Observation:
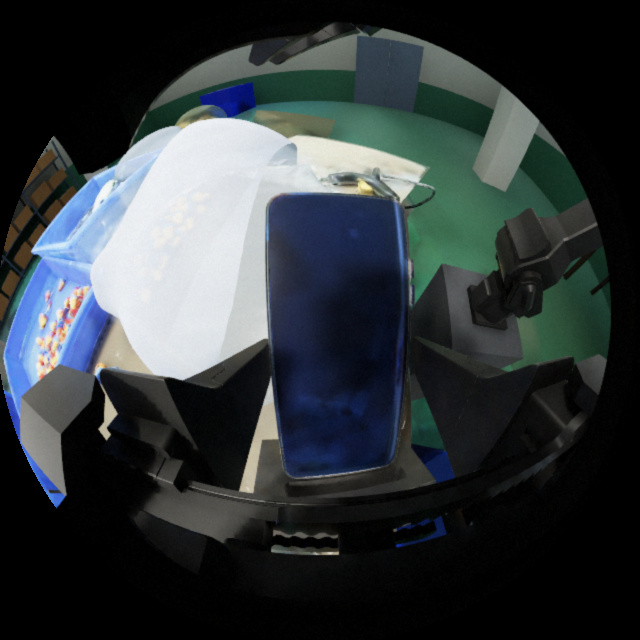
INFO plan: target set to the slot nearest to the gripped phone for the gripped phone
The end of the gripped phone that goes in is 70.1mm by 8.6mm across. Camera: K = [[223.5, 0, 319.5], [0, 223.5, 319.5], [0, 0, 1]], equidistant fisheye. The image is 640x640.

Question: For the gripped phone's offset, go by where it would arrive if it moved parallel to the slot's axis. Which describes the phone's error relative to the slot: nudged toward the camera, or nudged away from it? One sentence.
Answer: It's nudged away from the camera.
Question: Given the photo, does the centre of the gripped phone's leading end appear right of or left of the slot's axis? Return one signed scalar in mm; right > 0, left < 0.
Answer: -3.8
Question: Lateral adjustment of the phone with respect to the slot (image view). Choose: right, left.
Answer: Right
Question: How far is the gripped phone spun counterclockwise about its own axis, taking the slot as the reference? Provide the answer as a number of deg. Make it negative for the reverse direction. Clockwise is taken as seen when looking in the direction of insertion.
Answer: -1
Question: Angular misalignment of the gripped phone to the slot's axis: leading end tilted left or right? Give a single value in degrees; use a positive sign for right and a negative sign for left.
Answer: -1
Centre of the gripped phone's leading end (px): (341, 471)
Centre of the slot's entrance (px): (347, 483)
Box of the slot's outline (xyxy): [284, 464, 408, 497]
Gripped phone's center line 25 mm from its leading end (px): (342, 442)
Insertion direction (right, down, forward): [0.04, 0.99, 0.12]
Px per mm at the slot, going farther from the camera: 1.2
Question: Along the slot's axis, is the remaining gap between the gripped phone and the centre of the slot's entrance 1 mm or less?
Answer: Yes
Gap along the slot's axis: 0.9 mm
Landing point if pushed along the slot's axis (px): (341, 472)
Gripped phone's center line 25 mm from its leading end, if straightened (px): (341, 442)
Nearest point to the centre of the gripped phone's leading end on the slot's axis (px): (347, 482)
